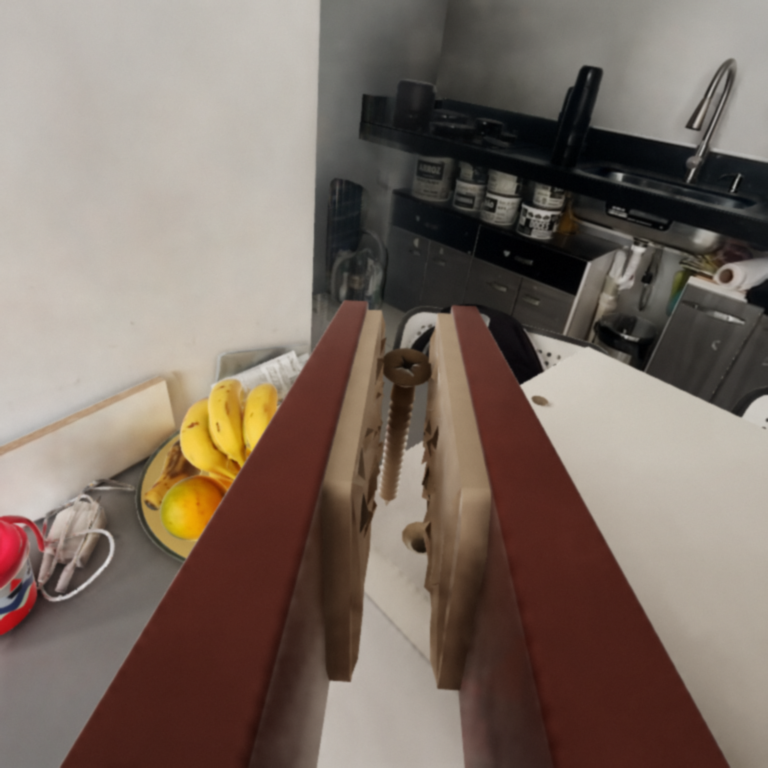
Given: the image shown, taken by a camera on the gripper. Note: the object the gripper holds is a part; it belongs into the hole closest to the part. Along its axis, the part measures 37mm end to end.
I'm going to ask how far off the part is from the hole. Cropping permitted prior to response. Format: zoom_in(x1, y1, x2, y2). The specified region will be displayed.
zoom_in(290, 340, 550, 600)
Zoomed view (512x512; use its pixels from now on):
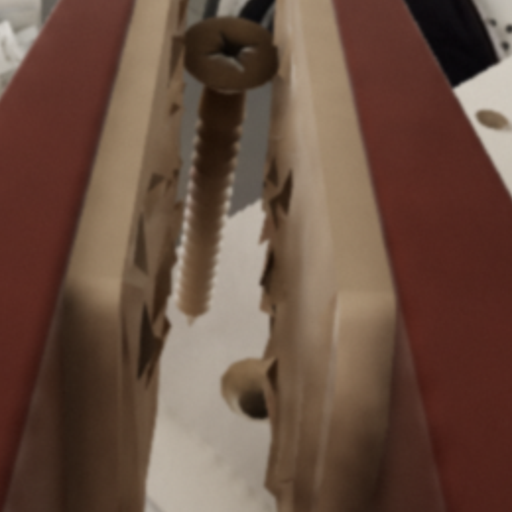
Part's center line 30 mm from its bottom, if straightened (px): [231, 67]
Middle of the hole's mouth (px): [260, 389]
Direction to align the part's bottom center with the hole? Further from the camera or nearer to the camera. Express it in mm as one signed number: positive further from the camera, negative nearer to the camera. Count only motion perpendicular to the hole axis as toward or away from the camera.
-2.4
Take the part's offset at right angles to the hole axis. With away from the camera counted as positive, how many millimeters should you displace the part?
-2.4 mm
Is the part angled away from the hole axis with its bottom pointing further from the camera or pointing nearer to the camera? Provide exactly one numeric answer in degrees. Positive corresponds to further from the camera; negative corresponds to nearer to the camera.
+11.1
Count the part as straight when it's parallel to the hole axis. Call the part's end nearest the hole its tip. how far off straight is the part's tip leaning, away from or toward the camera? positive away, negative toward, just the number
+11.1°
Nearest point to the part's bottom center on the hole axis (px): [266, 364]
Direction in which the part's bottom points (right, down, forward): [-0.08, 0.71, 0.70]
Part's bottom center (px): [189, 327]
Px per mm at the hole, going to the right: 10.5
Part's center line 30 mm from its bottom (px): [221, 113]
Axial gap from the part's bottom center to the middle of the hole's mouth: 3.7 mm
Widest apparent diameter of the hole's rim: 68 px
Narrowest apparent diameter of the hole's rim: 53 px
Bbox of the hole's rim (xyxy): [227, 362, 293, 418]
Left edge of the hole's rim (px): [226, 382]
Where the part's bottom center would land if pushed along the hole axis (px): [185, 353]
